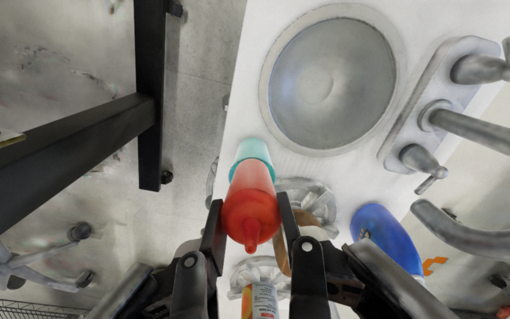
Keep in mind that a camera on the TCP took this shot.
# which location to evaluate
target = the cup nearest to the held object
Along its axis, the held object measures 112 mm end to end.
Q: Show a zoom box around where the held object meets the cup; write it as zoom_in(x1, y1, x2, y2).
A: zoom_in(140, 69, 390, 319)
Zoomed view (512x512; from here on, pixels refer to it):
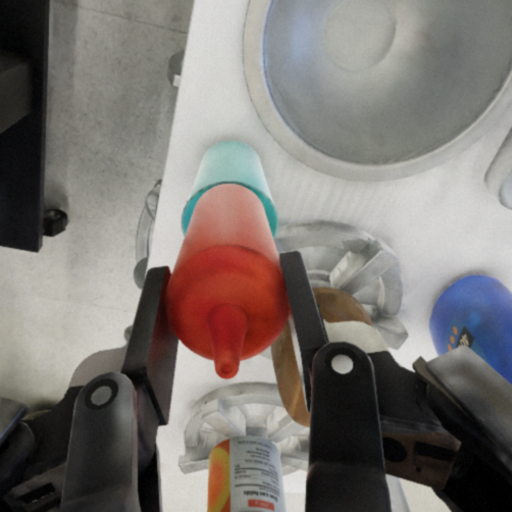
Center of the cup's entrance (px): [229, 225]
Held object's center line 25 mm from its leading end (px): [228, 235]
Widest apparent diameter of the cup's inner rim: 94 px
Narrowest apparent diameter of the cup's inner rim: 79 px
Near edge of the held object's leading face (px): [229, 182]
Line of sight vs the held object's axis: 16.6 degrees
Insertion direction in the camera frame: [0.00, -0.46, 0.89]
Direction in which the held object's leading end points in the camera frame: [-0.01, -0.21, 0.98]

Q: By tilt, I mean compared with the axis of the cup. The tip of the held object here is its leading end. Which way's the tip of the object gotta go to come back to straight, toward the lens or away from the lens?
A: Toward

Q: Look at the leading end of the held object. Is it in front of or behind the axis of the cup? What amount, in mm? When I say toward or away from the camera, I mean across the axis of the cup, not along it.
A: 8.5 mm in front
